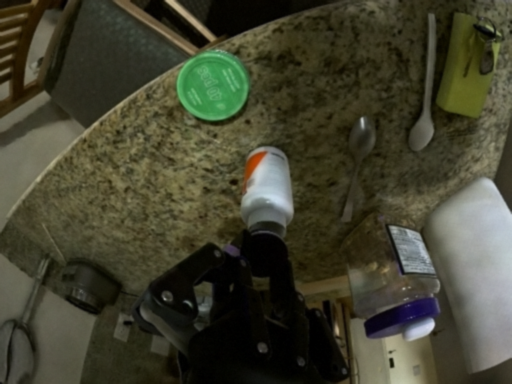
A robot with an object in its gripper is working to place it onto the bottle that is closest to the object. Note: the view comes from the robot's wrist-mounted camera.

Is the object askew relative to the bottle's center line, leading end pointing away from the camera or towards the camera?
away
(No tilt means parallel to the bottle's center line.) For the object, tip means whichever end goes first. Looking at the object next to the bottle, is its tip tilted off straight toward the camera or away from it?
Its tip is tilted off away from the camera.
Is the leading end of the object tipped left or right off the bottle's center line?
left
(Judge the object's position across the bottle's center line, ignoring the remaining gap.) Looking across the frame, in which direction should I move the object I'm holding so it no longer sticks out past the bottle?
To the right.
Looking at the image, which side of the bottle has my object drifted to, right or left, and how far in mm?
Left, 4 mm
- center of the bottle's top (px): (267, 232)
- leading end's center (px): (261, 249)
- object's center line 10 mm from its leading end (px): (263, 255)
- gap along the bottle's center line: 18 mm
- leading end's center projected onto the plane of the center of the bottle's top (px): (262, 232)
